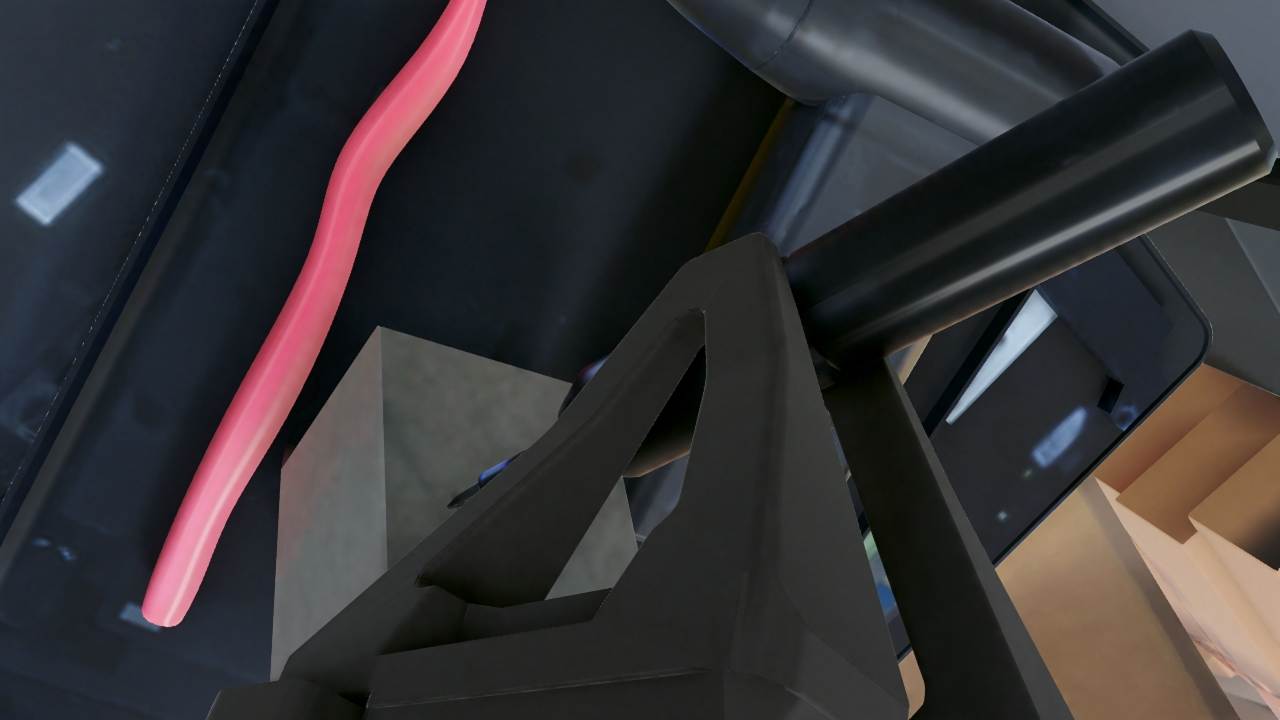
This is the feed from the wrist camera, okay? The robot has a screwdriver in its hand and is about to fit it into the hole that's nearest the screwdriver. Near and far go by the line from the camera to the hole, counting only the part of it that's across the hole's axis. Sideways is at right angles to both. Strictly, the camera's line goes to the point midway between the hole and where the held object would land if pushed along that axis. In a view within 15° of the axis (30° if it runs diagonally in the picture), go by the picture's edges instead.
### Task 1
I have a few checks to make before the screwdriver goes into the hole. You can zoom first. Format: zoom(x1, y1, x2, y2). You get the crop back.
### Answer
zoom(360, 450, 500, 590)
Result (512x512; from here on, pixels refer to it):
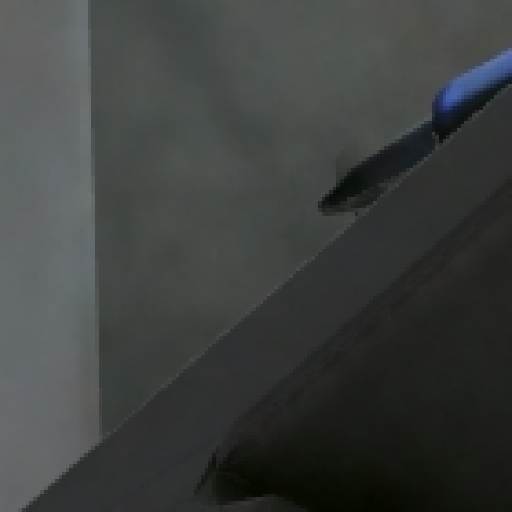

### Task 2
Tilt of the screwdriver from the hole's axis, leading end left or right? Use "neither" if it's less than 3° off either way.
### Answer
Left

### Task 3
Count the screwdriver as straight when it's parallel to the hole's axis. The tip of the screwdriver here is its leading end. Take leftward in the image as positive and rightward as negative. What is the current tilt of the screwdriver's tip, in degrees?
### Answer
16°

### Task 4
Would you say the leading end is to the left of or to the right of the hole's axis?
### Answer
Left

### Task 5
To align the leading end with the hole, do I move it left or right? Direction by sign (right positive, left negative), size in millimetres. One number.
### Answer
1.7

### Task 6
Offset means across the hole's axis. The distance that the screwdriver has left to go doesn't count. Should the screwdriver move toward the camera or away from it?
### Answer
away

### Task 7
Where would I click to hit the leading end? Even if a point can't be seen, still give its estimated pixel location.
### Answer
(325, 208)

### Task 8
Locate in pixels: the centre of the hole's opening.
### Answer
(390, 186)

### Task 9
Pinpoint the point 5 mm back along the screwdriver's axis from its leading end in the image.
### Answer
(397, 170)

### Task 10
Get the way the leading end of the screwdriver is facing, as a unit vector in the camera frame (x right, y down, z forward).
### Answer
[-0.76, 0.42, 0.49]

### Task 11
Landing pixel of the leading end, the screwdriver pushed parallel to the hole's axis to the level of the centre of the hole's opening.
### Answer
(310, 225)
